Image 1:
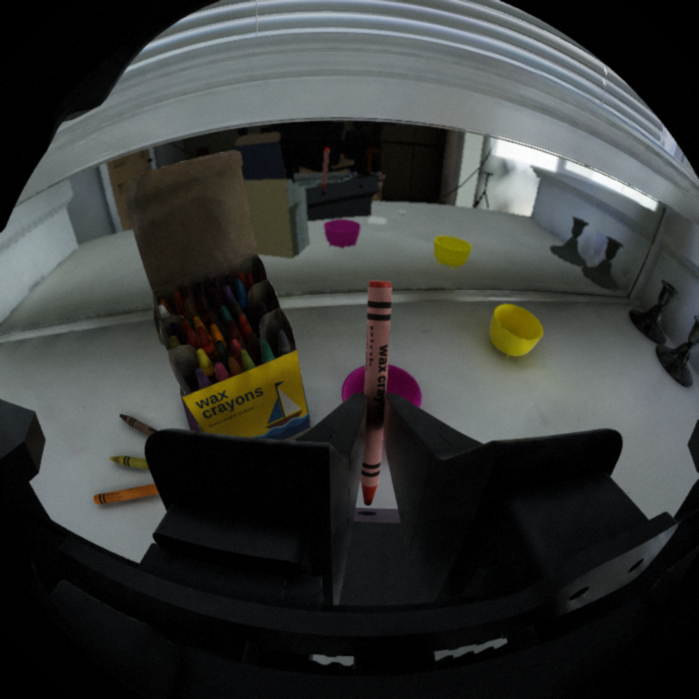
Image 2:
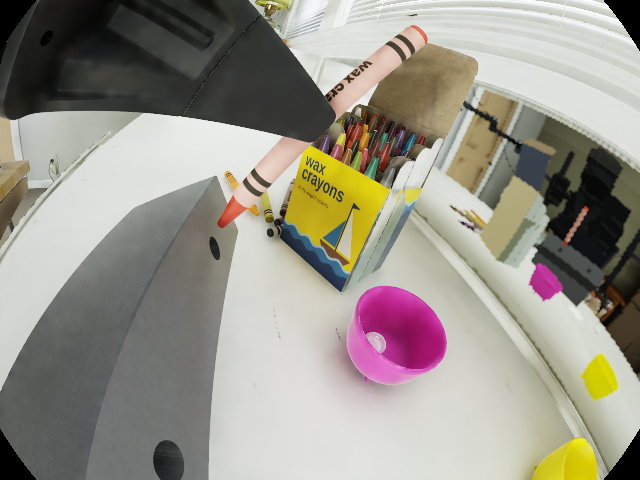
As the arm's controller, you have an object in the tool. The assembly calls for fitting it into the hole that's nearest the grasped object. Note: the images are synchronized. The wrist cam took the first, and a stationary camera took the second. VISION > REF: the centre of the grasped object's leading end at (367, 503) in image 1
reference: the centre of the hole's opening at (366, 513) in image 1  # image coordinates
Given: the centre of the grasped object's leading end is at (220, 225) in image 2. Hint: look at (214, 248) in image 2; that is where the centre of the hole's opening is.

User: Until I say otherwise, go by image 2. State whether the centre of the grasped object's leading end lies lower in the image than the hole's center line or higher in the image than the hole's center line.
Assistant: higher
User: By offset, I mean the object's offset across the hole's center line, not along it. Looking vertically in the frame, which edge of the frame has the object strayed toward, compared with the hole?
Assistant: The top edge
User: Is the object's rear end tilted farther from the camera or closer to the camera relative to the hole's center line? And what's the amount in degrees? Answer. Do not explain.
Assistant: closer, 19°
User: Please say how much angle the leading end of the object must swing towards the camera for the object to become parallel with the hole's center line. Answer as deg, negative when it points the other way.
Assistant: 19
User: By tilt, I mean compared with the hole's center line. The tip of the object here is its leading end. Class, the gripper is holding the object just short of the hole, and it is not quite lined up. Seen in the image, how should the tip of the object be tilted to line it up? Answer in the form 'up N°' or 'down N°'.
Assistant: up 27°
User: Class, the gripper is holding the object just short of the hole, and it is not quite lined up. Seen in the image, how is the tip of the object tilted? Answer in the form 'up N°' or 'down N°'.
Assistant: down 27°
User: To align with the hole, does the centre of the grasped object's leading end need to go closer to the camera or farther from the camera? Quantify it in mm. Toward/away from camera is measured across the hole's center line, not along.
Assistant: farther, 4.4 mm
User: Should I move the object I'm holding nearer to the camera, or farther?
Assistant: I should move it farther.
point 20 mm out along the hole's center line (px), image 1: (368, 472)
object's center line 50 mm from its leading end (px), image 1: (374, 400)
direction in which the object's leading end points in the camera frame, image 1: [-0.02, 0.97, 0.24]
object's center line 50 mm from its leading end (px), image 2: (322, 115)
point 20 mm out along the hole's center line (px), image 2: (264, 234)
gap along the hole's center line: 6.2 mm
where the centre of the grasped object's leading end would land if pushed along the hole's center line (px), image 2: (205, 230)
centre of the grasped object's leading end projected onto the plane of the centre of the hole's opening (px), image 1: (367, 517)
